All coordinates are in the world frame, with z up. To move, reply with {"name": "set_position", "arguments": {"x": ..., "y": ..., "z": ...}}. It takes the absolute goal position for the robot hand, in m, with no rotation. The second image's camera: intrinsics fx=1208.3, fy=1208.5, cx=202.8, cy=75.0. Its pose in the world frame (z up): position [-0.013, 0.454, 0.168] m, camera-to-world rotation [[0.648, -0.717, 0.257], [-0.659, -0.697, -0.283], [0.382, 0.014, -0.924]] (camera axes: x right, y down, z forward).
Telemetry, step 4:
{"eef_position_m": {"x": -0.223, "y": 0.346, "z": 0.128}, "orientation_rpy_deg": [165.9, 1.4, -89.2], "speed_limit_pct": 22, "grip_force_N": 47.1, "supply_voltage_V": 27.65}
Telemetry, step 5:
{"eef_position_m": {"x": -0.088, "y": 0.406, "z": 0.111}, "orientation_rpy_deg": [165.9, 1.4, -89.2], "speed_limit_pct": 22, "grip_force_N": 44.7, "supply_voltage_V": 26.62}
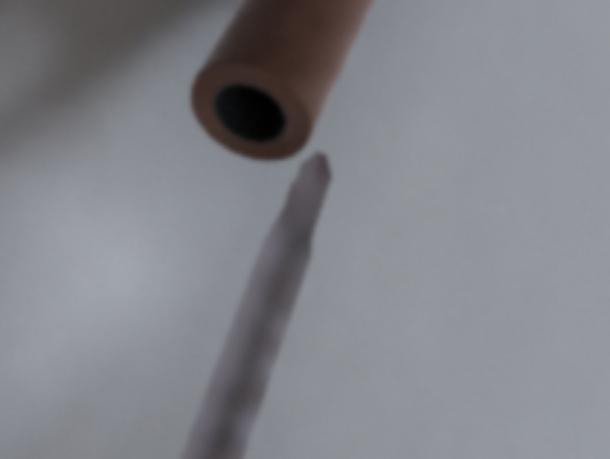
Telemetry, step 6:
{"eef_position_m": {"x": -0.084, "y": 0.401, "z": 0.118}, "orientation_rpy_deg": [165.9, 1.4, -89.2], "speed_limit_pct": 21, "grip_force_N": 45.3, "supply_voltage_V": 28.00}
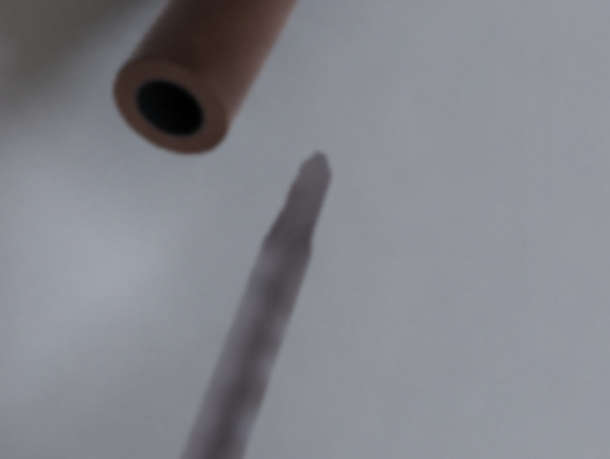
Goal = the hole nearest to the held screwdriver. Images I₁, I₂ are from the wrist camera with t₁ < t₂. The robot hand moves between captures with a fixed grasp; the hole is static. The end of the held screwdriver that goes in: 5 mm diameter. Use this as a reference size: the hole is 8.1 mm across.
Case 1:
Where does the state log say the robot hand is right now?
{"x": -0.084, "y": 0.401, "z": 0.118}

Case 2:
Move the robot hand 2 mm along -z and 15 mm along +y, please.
{"name": "set_position", "arguments": {"x": -0.084, "y": 0.416, "z": 0.116}}
